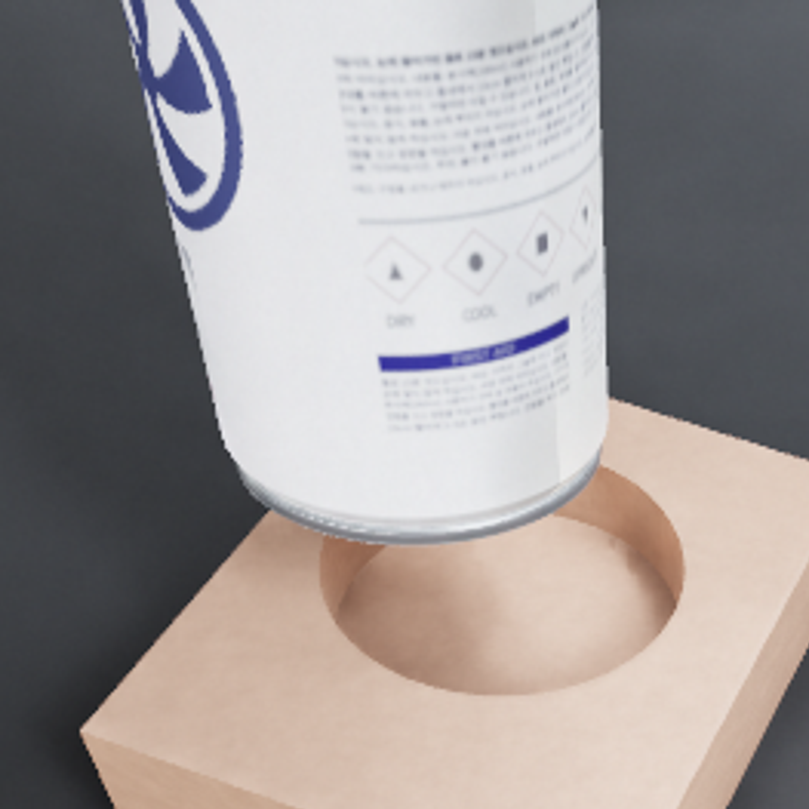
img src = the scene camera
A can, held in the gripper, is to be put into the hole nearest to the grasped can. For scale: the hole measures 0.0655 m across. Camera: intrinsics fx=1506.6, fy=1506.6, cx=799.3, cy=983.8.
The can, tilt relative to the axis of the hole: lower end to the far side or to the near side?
Near side
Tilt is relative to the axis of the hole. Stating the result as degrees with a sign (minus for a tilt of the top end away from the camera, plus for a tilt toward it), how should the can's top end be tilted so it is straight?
+9°
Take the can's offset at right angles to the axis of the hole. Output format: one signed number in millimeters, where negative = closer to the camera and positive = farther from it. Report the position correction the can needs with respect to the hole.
4
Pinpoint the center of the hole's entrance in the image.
[505, 562]
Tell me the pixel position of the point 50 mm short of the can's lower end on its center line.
[380, 113]
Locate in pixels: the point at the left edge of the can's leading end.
[235, 455]
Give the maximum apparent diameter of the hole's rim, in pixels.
365 px
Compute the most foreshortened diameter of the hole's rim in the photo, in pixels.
250 px
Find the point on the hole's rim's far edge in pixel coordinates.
[489, 444]
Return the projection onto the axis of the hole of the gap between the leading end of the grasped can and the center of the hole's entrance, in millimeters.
29 mm
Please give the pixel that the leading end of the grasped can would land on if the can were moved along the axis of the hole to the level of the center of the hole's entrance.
[441, 582]
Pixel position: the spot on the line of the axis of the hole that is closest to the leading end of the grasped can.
[492, 428]
